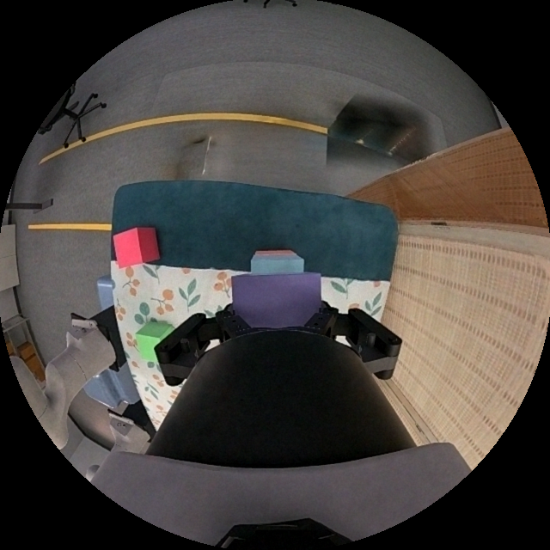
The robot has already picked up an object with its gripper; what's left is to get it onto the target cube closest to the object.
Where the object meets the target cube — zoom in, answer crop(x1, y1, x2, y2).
crop(200, 210, 360, 370)
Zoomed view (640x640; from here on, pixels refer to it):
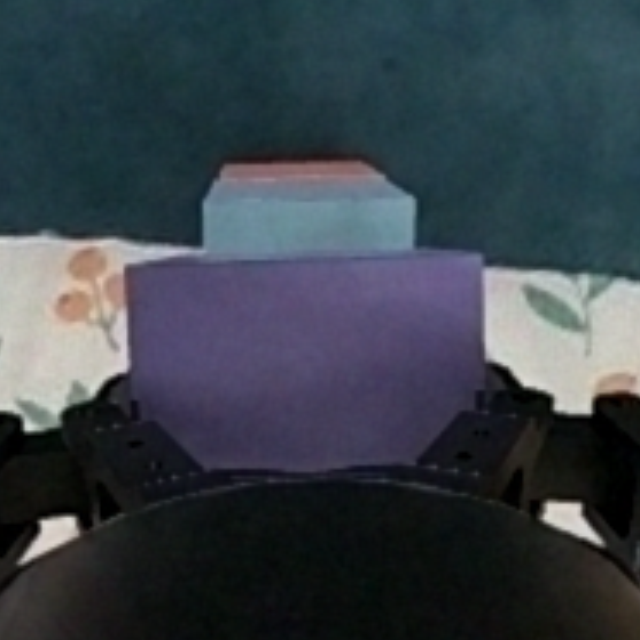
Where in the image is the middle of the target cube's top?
(311, 303)
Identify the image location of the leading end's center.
(307, 374)
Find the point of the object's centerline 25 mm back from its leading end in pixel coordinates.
(307, 391)
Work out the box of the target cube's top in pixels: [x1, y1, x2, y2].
[201, 196, 415, 404]
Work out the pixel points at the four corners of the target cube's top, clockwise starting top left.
(201, 201), (415, 196), (412, 396), (211, 404)
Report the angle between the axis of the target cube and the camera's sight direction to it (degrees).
16
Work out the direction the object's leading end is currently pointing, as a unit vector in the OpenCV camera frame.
[0.01, -0.03, 1.00]
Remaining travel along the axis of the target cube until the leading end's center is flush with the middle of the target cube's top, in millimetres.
Hard to tell from this far: roughly 33 to 59 mm. A closer look would settle it.
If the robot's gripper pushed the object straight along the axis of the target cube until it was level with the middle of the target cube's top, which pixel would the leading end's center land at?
(299, 332)
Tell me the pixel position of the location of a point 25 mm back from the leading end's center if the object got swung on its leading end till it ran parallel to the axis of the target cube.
(314, 407)
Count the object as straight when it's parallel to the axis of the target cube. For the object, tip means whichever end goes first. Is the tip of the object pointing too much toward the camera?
No
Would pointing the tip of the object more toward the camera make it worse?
No
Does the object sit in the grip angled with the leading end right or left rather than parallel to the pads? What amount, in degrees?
0 deg
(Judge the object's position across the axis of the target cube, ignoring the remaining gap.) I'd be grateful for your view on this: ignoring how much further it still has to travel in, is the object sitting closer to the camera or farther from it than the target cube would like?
farther
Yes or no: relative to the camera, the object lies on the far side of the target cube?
Yes
